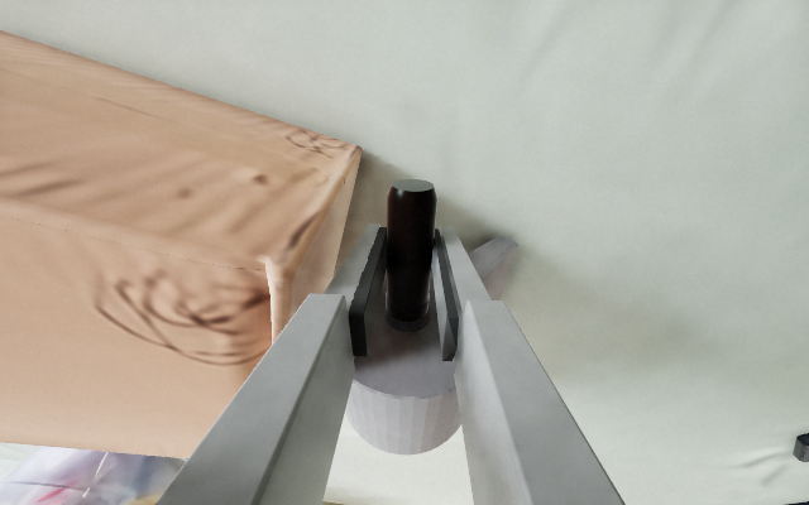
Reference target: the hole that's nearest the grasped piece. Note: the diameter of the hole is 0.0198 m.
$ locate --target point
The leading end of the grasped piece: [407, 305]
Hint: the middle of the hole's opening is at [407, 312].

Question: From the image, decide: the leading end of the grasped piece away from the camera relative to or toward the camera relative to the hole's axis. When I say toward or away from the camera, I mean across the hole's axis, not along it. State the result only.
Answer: toward

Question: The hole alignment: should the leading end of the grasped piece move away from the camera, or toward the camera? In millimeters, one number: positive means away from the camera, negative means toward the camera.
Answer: 3.2
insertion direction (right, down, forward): [-0.02, 0.83, 0.56]

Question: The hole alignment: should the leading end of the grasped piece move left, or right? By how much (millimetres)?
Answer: right, 0.4 mm

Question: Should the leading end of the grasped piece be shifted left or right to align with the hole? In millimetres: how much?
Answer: right, 0.4 mm
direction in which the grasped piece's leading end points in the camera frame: [-0.03, 0.84, 0.53]
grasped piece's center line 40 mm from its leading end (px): [411, 208]
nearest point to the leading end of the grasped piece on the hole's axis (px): [408, 299]
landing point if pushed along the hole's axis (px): [406, 318]
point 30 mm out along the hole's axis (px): [410, 252]
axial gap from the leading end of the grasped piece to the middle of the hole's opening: 7.5 mm
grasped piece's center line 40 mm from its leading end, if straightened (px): [410, 209]

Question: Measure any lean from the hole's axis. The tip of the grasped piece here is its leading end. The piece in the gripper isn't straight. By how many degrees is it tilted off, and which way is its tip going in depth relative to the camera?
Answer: 2°, tip toward the camera
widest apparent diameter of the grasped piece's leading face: 42 px
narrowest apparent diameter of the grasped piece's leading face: 30 px
